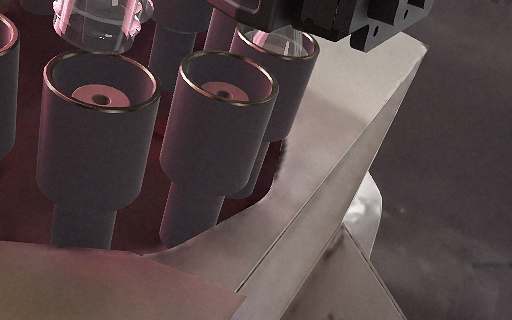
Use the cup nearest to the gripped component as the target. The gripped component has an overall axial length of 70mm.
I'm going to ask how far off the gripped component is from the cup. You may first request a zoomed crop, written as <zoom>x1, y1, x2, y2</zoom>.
<zoom>0, 0, 240, 240</zoom>
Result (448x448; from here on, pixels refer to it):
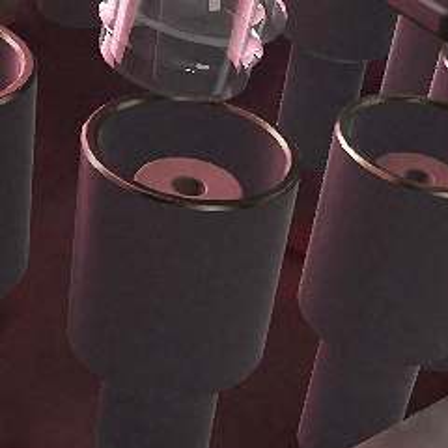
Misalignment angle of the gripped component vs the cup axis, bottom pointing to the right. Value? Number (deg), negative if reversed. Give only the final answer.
-6
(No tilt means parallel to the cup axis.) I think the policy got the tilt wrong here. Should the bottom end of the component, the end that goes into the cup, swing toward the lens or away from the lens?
toward
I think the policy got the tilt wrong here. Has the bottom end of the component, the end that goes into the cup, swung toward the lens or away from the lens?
away
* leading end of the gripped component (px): (175, 59)
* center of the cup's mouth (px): (195, 144)
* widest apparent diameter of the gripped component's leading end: 154 px
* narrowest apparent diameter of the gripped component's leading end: 72 px
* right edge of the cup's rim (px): (289, 159)
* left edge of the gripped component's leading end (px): (99, 39)
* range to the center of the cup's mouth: 21.6 cm
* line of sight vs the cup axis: 59°
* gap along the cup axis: 17 mm
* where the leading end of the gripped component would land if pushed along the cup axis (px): (165, 142)
